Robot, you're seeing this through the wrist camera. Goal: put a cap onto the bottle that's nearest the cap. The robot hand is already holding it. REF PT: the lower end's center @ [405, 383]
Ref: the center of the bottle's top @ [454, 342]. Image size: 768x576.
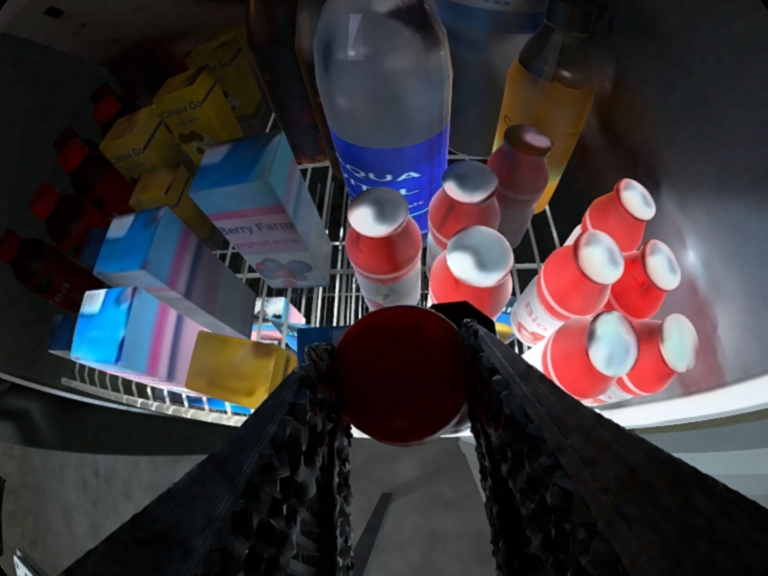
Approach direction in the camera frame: [0.09, 0.40, 0.91]
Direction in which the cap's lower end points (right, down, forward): [0.13, 0.45, 0.89]
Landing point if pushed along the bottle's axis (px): [405, 385]

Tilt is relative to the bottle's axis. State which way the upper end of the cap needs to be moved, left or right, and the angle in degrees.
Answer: Right, 2 degrees

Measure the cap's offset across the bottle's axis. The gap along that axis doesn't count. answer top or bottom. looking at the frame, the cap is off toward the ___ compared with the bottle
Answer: bottom

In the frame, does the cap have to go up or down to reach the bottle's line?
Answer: It has to go up in the frame.

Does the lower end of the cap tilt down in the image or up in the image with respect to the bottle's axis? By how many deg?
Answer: Down, 3°
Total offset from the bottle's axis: 16.9 mm
